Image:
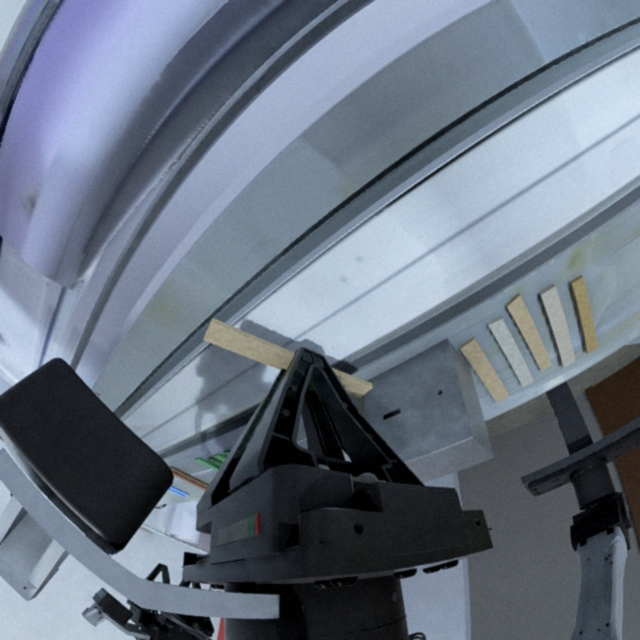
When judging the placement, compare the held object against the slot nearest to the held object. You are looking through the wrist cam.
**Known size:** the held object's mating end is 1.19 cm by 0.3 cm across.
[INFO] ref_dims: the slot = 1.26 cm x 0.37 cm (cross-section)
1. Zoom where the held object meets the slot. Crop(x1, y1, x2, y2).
crop(330, 340, 440, 450)
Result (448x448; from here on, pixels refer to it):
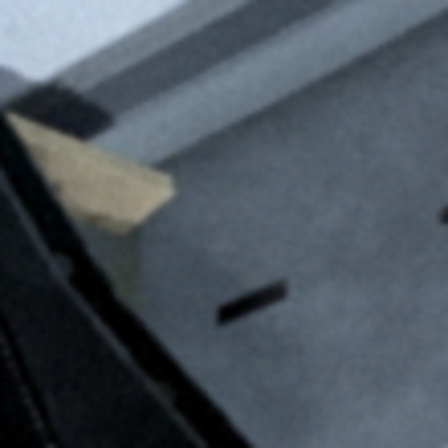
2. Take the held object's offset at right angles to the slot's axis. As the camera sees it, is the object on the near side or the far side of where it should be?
the near side
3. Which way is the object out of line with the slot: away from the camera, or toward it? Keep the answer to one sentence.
It is out of line toward the camera.
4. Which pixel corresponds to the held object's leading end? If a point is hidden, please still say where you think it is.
(149, 207)
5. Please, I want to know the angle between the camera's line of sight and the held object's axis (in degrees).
53.2
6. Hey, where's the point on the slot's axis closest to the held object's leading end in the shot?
(112, 195)
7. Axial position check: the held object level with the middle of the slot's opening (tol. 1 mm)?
No
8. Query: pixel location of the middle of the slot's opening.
(251, 302)
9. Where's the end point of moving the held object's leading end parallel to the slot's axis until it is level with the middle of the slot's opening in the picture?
(288, 315)
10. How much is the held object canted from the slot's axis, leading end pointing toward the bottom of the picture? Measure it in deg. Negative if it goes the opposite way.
-14.8
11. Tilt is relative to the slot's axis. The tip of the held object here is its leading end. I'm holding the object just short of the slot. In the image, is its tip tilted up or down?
Up
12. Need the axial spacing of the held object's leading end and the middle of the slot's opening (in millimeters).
35.4
